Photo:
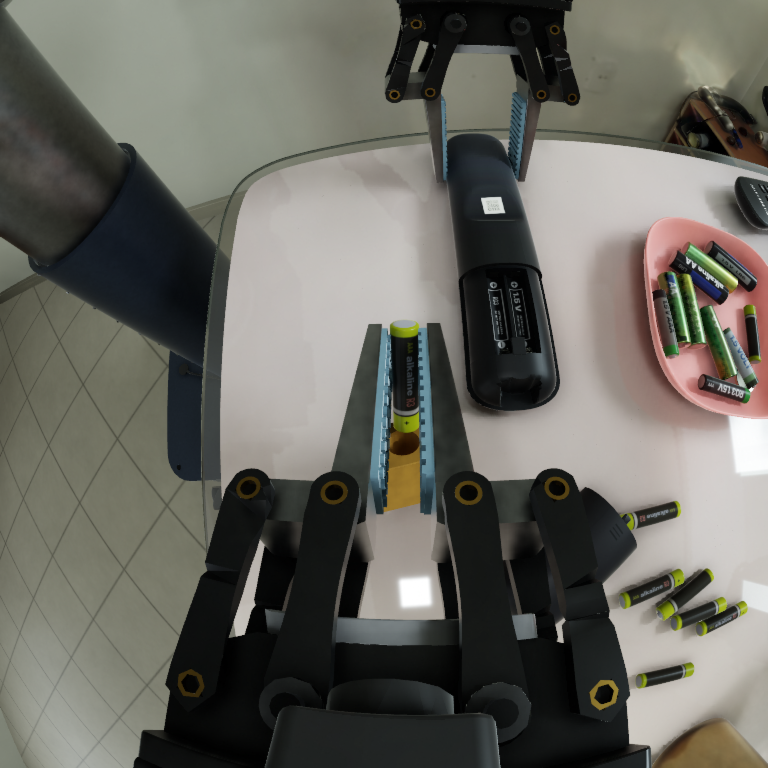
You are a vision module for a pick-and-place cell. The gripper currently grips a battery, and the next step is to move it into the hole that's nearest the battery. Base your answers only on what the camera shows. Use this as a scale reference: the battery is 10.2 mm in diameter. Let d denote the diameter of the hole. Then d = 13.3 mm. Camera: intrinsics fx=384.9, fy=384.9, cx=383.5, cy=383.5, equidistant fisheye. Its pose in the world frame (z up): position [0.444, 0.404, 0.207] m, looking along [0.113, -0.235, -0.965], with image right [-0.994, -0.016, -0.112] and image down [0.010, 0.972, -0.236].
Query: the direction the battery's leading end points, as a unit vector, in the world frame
[0.02, 0.73, -0.68]

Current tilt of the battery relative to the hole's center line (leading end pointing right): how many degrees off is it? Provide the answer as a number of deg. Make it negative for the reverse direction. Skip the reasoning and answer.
-2

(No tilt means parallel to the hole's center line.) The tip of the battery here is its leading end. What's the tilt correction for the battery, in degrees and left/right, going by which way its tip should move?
2° right

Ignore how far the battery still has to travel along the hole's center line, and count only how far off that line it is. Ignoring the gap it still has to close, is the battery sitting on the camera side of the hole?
No

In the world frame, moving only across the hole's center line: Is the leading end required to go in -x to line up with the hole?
no

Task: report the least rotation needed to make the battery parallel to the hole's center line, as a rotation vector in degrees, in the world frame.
[-11, 1, 1]

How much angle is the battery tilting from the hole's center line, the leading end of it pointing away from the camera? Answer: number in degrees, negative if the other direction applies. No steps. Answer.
-11

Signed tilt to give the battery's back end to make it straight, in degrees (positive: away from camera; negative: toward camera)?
-11°

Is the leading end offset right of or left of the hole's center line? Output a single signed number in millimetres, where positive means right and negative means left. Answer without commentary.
2

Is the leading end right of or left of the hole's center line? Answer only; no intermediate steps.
right

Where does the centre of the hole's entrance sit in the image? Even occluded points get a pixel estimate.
[402, 442]

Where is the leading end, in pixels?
[406, 428]

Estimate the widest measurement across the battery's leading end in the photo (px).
25 px

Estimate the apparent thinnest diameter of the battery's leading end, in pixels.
15 px

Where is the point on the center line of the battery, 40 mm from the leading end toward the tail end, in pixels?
[404, 335]

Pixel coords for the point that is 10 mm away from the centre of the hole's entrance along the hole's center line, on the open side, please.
[401, 424]

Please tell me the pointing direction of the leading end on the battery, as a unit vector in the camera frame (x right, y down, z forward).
[0.04, 0.87, 0.49]

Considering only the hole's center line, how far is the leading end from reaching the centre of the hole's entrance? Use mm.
1 mm

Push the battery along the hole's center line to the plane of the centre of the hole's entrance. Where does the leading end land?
[406, 429]

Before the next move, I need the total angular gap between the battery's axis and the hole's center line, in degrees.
11 degrees
